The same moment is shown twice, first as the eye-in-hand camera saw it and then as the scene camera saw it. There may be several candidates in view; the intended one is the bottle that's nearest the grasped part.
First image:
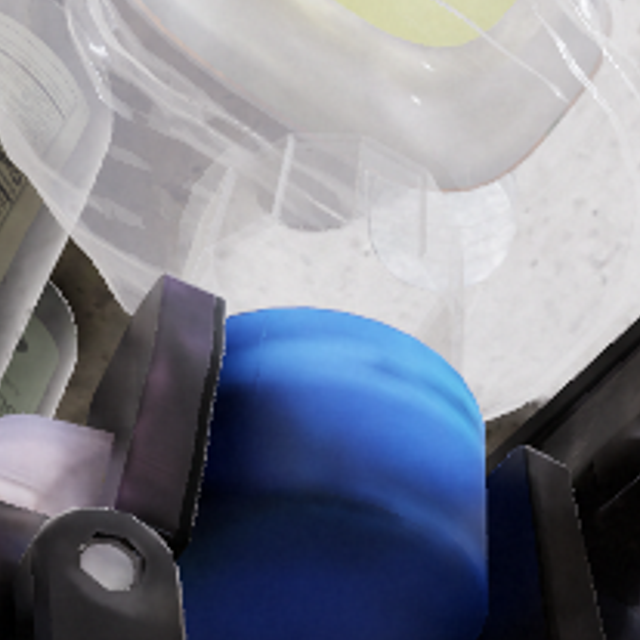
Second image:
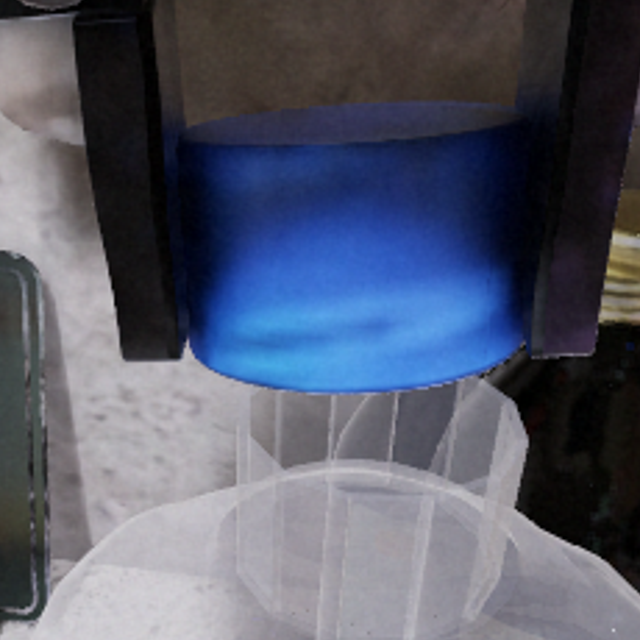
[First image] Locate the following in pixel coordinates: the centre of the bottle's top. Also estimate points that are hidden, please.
[319, 343]
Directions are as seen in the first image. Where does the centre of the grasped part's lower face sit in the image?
[312, 429]
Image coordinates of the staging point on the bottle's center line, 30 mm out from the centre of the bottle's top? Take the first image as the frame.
[298, 504]
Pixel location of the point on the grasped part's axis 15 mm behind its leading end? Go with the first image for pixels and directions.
[300, 528]
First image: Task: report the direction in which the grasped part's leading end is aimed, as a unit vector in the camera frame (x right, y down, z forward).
[0.05, -0.74, 0.67]
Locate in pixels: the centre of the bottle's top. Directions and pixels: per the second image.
[379, 417]
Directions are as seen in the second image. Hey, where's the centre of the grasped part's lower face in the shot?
[353, 339]
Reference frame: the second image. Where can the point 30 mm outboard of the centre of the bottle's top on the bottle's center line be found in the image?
[404, 180]
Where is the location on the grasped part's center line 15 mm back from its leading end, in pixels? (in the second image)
[352, 219]
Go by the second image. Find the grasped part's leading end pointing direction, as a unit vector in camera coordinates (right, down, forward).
[0.07, 0.89, 0.45]
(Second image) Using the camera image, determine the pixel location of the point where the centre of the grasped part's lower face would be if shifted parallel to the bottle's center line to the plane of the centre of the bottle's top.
[349, 389]
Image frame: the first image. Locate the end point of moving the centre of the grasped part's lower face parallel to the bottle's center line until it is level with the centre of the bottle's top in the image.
[316, 395]
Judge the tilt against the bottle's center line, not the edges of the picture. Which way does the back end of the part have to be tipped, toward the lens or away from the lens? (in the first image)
Toward the lens
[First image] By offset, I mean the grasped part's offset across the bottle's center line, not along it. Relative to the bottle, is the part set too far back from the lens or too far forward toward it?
Too far back from the lens, 7.8 mm.
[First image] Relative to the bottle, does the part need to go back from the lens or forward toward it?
Forward toward the lens, 7.8 mm.
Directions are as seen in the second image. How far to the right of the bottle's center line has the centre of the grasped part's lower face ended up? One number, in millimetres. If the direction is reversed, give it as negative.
-4.1
